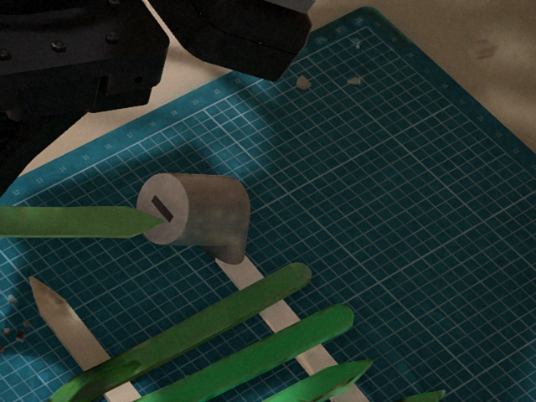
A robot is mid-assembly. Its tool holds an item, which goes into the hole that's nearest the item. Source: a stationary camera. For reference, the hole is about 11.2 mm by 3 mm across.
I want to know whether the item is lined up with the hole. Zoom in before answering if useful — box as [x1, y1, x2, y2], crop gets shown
[40, 120, 210, 290]
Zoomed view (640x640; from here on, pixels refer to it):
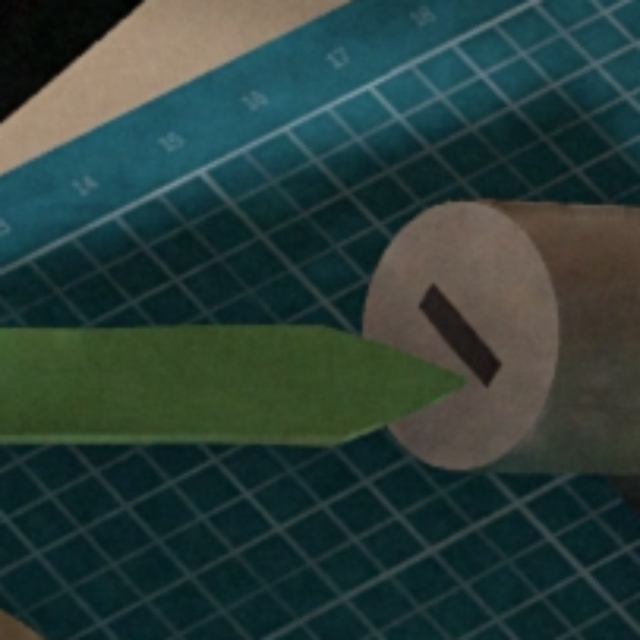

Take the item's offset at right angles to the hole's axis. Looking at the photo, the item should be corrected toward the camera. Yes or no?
No

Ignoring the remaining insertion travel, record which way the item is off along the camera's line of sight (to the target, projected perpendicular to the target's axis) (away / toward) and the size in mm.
Toward, 1.9 mm

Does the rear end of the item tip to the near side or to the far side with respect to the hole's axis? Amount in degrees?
11° to the far side

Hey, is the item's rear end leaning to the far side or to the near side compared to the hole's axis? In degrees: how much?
11° to the far side

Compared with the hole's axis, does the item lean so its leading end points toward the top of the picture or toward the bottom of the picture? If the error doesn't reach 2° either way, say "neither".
neither

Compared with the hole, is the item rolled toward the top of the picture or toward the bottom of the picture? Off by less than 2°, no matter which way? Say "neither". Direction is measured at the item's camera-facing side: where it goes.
down

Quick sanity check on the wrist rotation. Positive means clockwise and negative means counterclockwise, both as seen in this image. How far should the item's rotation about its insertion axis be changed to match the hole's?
-27°
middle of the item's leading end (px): [459, 385]
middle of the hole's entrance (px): [459, 335]
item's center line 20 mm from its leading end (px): [273, 383]
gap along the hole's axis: 1.8 mm
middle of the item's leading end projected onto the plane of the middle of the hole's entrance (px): [473, 385]
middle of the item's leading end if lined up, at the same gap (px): [445, 335]
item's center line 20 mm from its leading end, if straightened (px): [301, 381]
